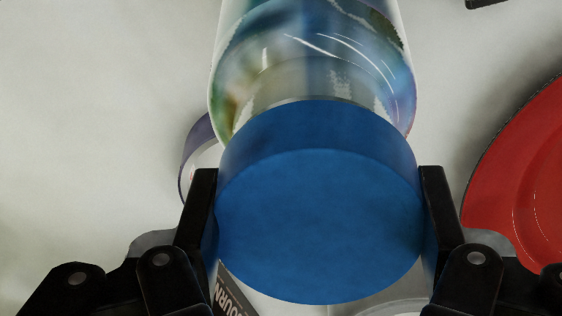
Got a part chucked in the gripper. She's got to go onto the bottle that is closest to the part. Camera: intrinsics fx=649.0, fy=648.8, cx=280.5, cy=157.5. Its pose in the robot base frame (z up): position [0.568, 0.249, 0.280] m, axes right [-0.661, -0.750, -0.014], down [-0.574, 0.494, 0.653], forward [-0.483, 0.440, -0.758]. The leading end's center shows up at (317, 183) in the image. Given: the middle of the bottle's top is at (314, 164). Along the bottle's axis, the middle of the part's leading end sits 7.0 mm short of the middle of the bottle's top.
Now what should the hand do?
Tilt the part's rear end 3° away from the camera, pivoting on its leading end. Shift the part 1 mm towards the camera. Then slide it straight on.
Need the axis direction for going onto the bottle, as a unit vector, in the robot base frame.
[0.00, 0.00, -1.00]
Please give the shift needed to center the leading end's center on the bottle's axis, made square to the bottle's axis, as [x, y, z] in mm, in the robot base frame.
[1.4, -0.2, 0.0]
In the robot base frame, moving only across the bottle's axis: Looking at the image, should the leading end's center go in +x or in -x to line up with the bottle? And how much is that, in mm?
+x, 1 mm
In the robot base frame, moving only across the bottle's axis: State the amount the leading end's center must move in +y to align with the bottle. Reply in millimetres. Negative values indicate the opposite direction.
0
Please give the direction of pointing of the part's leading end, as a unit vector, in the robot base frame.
[-0.06, 0.01, -1.00]
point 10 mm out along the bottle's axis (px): (315, 187)
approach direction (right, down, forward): [0.01, -0.65, 0.76]
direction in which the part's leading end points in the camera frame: [0.04, -0.61, 0.79]
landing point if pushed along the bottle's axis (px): (316, 167)
